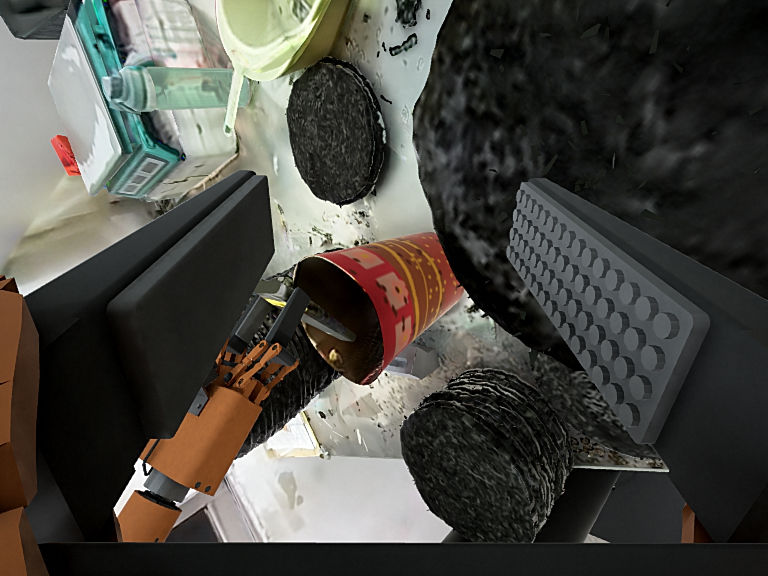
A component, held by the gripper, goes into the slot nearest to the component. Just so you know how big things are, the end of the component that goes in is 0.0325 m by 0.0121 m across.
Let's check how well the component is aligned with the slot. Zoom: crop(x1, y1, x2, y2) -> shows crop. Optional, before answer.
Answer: crop(260, 230, 440, 410)
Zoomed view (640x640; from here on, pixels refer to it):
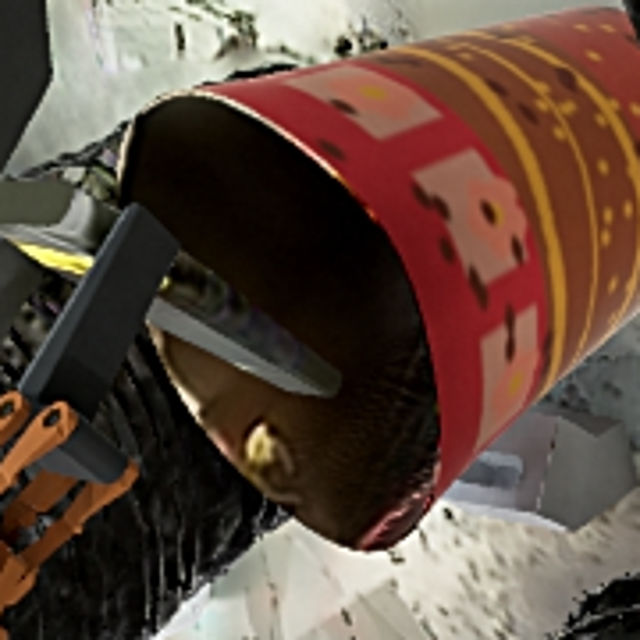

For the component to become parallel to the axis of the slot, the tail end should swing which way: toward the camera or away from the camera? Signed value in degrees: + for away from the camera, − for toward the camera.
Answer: 4.0

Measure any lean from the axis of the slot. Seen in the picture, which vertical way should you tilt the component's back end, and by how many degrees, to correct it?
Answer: Down, 3.7°

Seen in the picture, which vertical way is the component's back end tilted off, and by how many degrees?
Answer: Up, 3.7°

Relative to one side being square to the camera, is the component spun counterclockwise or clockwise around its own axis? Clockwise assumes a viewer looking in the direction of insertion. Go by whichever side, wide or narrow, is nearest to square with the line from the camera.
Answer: Counterclockwise

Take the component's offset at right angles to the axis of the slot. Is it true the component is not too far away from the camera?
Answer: Yes
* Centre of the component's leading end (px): x=311, y=380
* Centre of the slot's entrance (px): x=487, y=468
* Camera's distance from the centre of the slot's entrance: 66.5 cm
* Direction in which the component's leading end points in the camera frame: [0.50, 0.44, 0.75]

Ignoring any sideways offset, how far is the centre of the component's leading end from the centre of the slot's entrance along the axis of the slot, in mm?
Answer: Hard to tell from this far: about 77 to 145 mm. A closer look would settle it.
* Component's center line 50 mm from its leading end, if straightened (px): x=219, y=335
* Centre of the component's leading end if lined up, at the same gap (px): x=289, y=372
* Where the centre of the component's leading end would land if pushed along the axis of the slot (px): x=509, y=477
